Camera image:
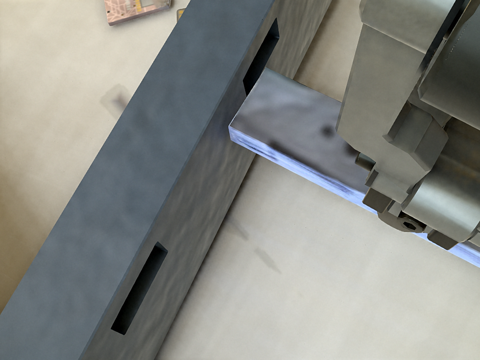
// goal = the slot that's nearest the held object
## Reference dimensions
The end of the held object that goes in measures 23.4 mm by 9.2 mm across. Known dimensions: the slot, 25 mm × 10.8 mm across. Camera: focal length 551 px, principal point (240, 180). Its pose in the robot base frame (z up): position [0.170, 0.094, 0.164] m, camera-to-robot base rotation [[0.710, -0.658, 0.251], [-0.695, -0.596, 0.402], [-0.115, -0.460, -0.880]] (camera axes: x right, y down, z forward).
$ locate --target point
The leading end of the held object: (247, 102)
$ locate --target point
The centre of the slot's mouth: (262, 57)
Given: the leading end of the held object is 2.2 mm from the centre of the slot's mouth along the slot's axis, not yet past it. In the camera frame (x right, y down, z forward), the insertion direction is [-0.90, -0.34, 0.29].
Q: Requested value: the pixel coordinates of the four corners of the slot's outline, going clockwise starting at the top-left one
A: (276, 15), (279, 38), (247, 99), (242, 79)
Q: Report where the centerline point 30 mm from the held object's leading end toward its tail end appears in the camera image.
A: (338, 144)
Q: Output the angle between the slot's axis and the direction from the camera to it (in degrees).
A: 71 deg
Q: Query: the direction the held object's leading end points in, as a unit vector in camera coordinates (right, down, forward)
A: [-0.86, -0.43, 0.28]
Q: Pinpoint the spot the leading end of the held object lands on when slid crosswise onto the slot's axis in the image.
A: (268, 59)
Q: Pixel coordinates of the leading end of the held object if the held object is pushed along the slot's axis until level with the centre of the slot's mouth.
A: (241, 100)
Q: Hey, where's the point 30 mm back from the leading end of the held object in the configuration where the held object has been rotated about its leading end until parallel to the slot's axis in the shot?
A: (342, 134)
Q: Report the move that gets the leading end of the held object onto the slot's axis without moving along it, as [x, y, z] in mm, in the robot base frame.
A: [14.7, 5.3, 2.1]
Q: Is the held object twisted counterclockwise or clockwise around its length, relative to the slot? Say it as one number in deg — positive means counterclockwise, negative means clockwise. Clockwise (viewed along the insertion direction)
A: -1
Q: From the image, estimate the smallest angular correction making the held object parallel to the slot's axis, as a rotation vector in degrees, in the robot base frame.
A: [-3, -1, 5]
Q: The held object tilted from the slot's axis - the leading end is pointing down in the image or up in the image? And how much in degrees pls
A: Up, 6 deg
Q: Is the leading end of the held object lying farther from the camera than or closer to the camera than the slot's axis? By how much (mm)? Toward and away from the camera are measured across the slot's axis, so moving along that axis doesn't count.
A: Closer, 6.9 mm
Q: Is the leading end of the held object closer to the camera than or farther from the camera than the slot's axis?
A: Closer
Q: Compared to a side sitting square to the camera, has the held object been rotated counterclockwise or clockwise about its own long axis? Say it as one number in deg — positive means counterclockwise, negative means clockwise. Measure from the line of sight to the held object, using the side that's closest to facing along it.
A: -27
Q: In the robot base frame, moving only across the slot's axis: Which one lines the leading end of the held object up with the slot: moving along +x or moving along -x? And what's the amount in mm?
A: +x, 14.7 mm
